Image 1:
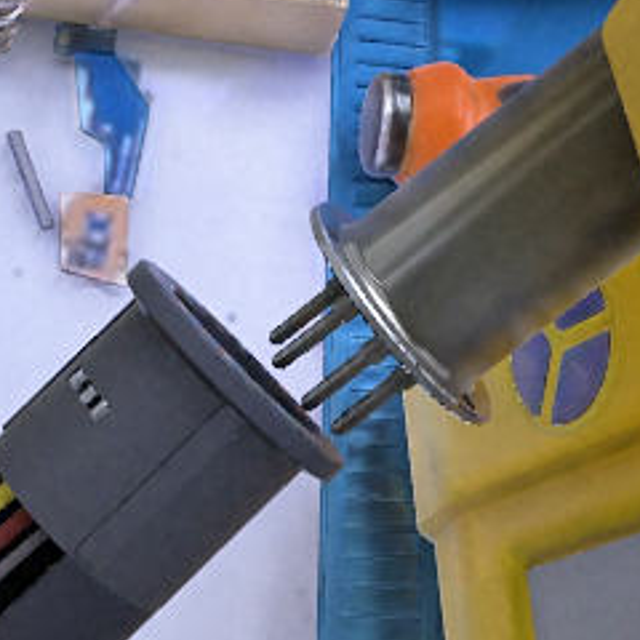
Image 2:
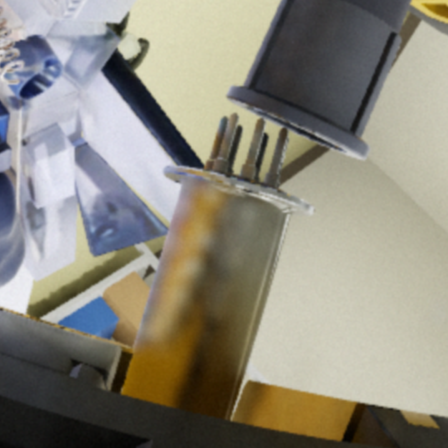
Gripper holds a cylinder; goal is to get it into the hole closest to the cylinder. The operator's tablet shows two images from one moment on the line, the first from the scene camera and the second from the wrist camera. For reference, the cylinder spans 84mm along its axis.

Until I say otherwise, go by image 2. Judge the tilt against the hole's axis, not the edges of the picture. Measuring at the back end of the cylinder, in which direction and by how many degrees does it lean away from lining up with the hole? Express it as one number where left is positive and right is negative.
-9.7°
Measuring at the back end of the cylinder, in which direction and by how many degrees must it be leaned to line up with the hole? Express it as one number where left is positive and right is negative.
+9.7°
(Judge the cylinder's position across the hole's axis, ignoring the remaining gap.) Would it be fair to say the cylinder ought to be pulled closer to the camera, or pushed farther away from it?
pushed
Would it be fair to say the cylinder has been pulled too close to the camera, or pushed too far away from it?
pulled
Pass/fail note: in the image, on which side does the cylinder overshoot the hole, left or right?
Left
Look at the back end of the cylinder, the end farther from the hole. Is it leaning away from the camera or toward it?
Toward it
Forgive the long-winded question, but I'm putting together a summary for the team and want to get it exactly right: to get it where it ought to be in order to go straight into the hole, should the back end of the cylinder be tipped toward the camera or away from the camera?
Away
